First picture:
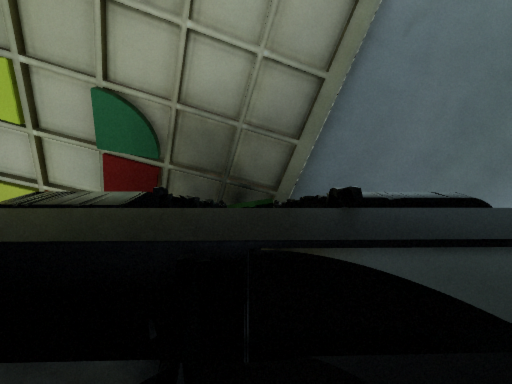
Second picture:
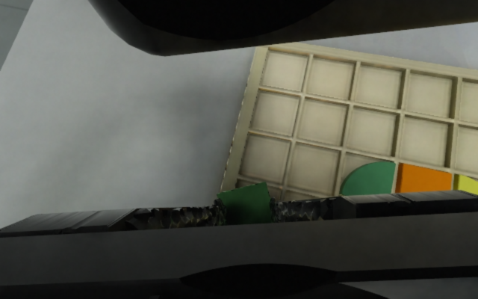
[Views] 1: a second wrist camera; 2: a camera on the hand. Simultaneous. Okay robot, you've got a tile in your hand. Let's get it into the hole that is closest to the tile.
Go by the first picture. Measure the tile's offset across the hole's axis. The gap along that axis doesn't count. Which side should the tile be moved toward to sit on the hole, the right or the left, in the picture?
left
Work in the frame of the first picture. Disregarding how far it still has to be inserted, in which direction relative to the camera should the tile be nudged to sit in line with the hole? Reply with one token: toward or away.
away
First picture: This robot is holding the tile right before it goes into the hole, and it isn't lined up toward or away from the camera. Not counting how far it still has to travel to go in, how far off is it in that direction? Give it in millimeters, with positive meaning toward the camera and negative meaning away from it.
+1 mm
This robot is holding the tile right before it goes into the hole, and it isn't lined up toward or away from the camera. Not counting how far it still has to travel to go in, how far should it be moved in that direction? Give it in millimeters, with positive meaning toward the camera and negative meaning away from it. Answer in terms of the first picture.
-1 mm
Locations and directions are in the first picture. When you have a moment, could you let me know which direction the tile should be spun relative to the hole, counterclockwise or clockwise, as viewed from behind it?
Clockwise
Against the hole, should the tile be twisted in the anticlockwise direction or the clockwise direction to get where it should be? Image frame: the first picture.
clockwise
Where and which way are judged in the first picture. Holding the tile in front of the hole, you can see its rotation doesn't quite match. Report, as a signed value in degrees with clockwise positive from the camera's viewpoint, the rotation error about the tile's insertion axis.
-27 degrees
